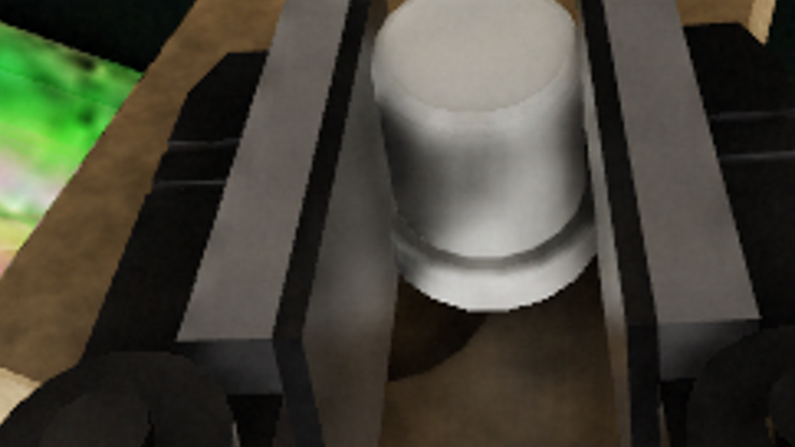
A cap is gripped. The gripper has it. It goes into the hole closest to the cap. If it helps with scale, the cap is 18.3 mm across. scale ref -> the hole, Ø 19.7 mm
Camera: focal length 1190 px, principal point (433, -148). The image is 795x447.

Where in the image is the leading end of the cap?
(491, 211)
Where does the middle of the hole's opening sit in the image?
(380, 263)
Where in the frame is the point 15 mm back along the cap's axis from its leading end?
(479, 81)
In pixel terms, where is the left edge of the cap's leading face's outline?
(378, 229)
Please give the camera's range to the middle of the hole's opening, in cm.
10.3 cm
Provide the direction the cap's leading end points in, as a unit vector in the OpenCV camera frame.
[0.09, 0.81, 0.58]
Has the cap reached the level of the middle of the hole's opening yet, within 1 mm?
No
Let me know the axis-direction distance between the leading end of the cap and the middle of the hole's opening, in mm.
3.7 mm
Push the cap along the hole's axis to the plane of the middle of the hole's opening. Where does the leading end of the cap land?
(493, 237)
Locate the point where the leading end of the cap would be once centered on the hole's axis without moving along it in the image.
(375, 238)
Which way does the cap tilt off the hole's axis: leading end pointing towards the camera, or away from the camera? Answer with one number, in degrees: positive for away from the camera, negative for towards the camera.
-5
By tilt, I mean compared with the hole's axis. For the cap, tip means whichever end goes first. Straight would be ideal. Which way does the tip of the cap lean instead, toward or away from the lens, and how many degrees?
Toward the lens, 5°
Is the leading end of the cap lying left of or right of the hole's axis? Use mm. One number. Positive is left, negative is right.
-9.5
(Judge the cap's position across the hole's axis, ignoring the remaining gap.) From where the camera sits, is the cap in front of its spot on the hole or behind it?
behind
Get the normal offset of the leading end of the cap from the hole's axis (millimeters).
9.6 mm
